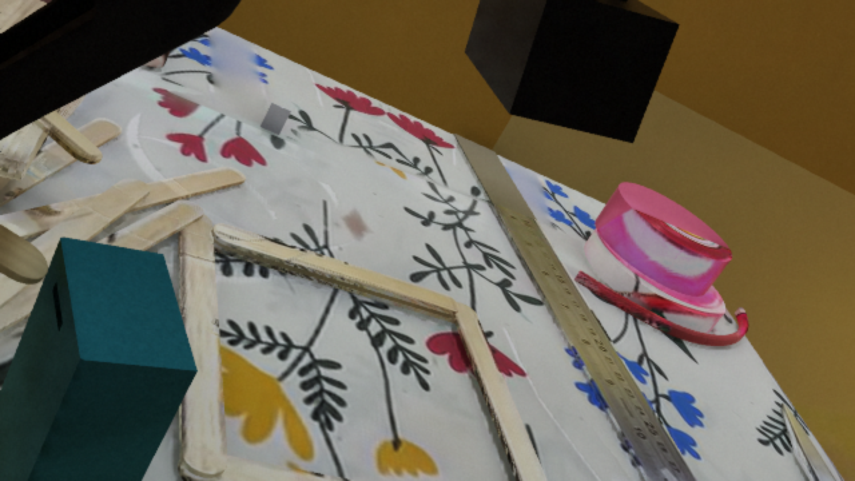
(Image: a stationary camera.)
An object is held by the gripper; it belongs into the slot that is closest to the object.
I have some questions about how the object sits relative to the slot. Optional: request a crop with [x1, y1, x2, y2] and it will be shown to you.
[0, 190, 150, 340]
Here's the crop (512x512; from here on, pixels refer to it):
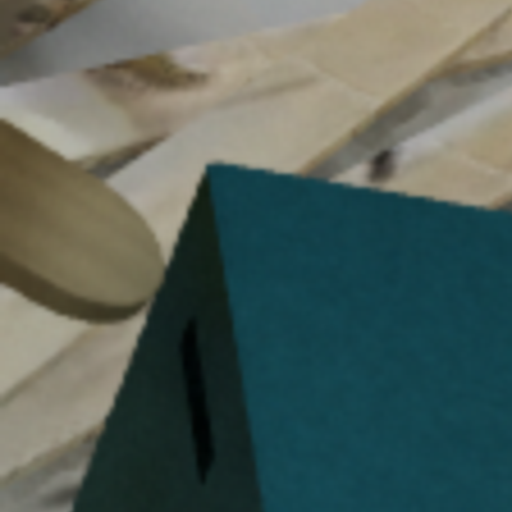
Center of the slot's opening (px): (196, 398)
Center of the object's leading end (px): (154, 293)
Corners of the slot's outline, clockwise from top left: (192, 311), (214, 455), (200, 489), (179, 343)
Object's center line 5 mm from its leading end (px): (78, 245)
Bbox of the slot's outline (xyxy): [179, 311, 214, 489]
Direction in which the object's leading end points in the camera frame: [0.71, 0.56, 0.42]
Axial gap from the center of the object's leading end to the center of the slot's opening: 2 mm
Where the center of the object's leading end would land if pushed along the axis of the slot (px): (189, 298)
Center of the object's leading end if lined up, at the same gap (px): (161, 393)
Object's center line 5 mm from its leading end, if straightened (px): (64, 279)
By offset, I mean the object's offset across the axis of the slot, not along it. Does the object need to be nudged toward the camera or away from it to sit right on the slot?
Toward it
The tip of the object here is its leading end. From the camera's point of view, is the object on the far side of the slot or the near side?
The far side
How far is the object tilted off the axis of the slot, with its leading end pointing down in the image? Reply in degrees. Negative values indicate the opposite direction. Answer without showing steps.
24
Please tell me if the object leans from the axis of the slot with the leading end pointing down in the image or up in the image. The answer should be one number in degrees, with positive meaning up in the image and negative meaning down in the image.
-24
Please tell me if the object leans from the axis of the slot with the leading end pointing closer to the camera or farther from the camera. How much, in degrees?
Closer, 5 degrees
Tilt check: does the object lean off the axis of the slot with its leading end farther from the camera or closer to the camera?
Closer
